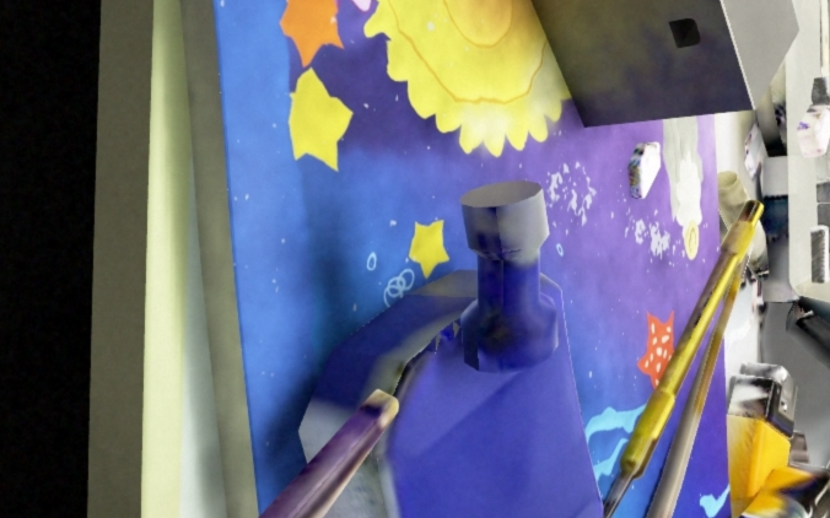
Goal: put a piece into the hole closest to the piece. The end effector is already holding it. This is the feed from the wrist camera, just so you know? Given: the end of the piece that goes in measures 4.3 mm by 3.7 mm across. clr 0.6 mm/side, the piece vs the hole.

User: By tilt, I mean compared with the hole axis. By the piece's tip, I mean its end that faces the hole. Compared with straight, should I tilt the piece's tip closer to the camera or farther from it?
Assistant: Farther from the camera.

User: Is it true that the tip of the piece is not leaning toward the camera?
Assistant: No

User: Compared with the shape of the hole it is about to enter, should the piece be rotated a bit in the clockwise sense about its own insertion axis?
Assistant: No

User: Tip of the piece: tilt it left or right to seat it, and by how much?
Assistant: Left by 2°

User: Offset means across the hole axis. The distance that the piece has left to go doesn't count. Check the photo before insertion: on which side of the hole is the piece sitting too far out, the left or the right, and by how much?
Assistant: The left, 3.6 mm

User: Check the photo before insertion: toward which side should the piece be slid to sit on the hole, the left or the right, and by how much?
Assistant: The right, 3.6 mm

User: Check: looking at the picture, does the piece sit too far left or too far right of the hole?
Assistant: Too far left

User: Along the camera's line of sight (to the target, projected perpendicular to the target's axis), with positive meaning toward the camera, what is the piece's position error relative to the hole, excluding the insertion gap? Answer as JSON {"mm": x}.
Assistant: {"mm": -4.7}

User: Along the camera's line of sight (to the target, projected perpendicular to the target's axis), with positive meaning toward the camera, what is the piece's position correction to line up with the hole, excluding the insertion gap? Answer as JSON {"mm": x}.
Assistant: {"mm": 4.7}

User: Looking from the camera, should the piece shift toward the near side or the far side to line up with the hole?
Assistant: Near side
